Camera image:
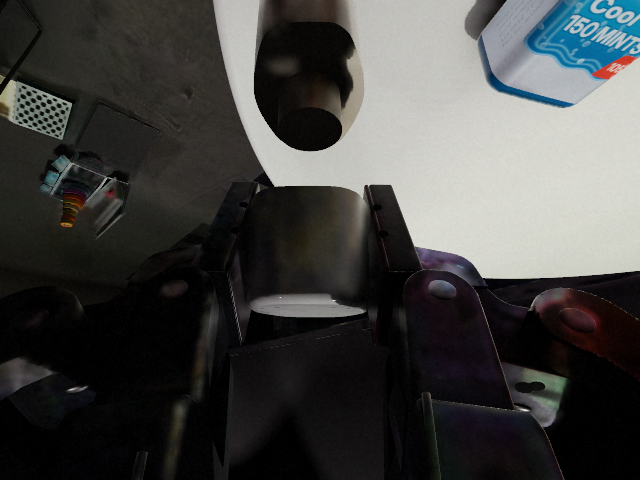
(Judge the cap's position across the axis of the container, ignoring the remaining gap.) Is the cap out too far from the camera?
Yes
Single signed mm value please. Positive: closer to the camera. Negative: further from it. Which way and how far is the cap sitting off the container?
-5
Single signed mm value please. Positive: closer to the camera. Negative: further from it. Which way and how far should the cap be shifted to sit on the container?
5
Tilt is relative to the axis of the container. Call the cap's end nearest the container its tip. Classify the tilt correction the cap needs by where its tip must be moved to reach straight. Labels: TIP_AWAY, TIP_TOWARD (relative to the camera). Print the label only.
TIP_AWAY
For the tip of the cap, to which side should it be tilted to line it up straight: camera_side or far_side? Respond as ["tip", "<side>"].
["tip", "far_side"]
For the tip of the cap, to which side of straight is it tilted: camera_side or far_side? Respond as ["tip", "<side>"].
["tip", "camera_side"]
